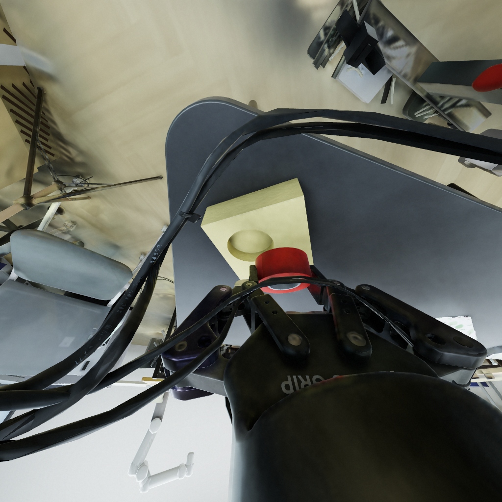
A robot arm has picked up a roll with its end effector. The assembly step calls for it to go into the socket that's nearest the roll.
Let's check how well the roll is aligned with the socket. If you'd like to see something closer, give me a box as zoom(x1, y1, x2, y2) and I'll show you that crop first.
zoom(210, 130, 420, 340)
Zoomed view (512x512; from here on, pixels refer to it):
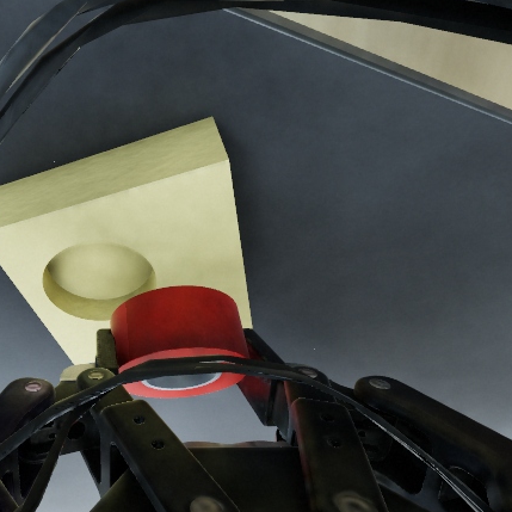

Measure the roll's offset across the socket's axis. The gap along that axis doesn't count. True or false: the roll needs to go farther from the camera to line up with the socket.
True

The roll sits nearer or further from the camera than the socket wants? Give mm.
Nearer, 3.4 mm.

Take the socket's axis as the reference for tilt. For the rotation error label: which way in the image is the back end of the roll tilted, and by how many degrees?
Right, 1.8°

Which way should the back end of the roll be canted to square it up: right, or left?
It should be canted left.

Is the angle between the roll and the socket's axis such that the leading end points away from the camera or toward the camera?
toward

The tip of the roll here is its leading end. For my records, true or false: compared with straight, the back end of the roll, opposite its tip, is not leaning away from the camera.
False

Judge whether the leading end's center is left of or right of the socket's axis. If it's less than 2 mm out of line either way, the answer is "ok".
right

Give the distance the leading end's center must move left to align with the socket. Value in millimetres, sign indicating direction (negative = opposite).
30.9

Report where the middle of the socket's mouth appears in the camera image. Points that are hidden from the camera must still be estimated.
(99, 285)

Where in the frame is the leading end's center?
(172, 319)

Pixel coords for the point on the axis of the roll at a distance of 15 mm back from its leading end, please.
(177, 353)

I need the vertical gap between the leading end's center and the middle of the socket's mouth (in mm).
24.9

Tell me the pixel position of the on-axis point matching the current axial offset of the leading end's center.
(98, 328)

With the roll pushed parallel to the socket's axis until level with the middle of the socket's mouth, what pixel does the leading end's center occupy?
(167, 276)
